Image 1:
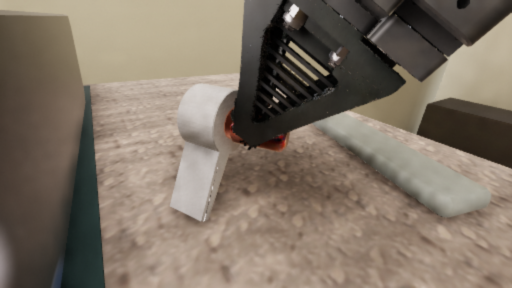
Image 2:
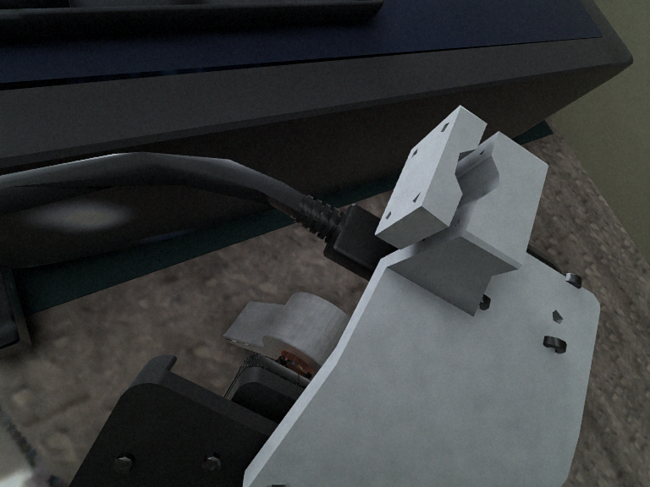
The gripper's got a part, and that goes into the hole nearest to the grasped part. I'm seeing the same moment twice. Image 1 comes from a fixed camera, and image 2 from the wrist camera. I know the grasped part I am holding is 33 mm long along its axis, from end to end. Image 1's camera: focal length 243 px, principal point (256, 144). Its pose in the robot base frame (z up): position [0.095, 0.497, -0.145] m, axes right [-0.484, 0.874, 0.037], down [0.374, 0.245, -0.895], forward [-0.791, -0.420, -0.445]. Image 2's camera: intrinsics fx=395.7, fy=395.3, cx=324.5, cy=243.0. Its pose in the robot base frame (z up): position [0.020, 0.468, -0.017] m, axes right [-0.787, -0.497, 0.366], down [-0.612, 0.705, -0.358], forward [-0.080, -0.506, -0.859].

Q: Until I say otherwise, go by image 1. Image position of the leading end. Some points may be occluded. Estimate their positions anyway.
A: (233, 129)
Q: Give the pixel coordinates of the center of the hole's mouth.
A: (233, 123)
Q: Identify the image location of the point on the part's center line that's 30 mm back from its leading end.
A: (282, 139)
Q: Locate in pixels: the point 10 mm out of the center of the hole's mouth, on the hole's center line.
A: (248, 126)
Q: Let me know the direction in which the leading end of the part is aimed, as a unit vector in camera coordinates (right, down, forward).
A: [-0.93, -0.20, 0.29]
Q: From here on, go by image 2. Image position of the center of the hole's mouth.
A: (296, 362)
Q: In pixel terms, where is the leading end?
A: (291, 363)
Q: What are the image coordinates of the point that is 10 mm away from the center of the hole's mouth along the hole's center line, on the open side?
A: (285, 381)
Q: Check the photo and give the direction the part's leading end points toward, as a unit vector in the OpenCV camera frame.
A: [0.38, -0.79, 0.48]
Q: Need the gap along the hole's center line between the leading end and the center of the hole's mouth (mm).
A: 1 mm
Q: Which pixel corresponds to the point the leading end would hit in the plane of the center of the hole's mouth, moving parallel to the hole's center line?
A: (292, 361)
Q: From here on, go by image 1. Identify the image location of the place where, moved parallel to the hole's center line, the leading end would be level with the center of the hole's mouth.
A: (232, 129)
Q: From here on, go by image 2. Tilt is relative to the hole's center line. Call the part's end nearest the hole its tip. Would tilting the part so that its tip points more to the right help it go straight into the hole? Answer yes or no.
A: yes
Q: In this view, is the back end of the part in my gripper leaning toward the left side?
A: No
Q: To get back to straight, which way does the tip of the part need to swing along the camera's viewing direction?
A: Away from the camera
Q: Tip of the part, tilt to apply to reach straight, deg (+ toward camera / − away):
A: -2.6°
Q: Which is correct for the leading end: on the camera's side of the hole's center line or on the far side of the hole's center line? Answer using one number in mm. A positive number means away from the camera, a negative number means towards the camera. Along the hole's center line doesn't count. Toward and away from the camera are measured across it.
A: 3
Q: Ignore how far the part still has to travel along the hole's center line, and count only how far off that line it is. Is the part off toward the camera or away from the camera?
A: away from the camera
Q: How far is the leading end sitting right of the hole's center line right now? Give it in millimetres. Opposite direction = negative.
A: -2
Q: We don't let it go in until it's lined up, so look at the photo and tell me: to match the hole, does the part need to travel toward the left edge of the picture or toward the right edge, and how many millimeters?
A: Toward the right edge, 2 mm
